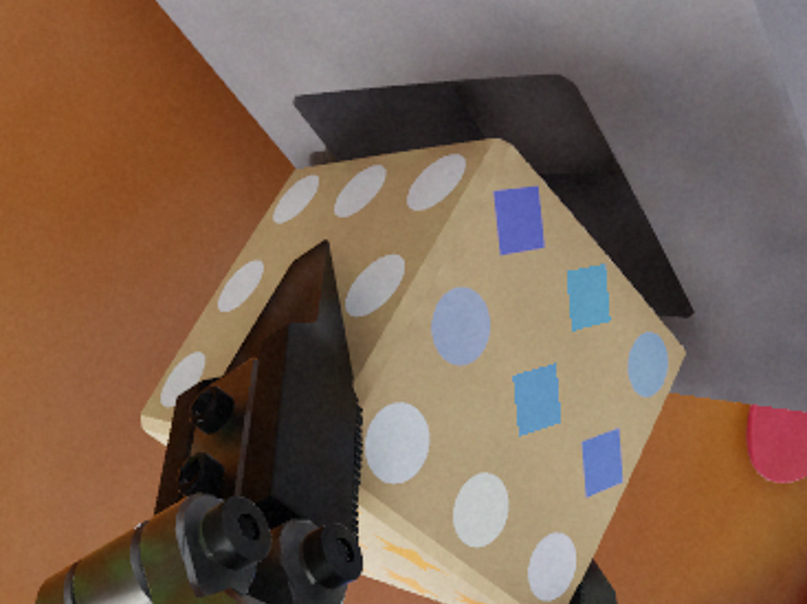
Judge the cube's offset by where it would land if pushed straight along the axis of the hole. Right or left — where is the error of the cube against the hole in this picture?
Right
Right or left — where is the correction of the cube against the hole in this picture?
Left
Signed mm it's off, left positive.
-2.9 mm
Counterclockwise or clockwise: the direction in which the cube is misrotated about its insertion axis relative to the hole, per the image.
counterclockwise
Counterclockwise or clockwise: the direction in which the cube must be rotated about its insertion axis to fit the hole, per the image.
clockwise
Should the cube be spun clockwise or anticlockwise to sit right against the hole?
clockwise
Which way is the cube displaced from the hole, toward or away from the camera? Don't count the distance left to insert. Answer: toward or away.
away
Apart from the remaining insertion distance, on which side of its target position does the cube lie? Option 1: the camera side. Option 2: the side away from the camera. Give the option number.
2
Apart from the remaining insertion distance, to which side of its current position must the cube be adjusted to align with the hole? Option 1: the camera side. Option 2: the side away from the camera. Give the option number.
1
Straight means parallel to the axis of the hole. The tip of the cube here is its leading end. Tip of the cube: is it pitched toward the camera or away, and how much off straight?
Toward, 4°
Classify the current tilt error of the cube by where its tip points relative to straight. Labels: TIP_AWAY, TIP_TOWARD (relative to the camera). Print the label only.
TIP_TOWARD
